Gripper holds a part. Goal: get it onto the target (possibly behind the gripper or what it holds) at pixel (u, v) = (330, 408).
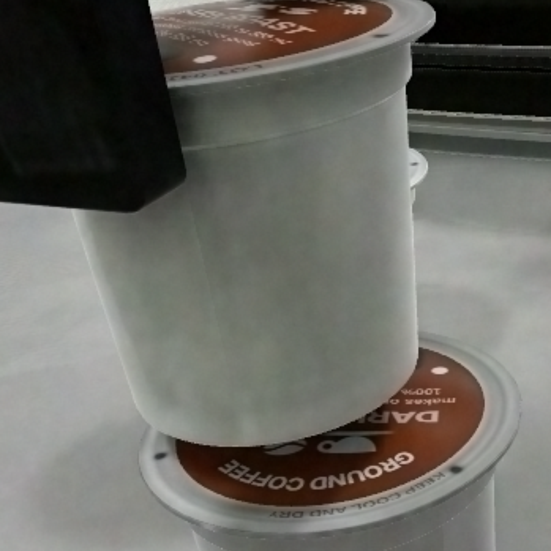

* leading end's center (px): (279, 373)
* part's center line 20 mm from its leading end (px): (253, 232)
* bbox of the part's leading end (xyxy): [135, 312, 419, 451]
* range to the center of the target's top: 14.9 cm
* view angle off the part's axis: 63 degrees
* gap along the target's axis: 5 mm
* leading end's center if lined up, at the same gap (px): (324, 373)
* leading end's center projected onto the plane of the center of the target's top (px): (285, 407)
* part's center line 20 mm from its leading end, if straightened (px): (253, 233)

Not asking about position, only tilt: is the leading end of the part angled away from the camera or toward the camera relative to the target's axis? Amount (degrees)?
toward, 1 degree

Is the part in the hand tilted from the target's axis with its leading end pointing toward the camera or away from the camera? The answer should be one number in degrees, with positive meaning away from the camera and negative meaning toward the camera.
-1

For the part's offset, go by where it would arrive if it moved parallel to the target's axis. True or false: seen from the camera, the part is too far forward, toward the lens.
False

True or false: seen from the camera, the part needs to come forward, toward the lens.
True

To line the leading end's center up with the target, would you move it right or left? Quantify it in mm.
right, 6 mm

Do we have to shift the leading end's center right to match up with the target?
yes
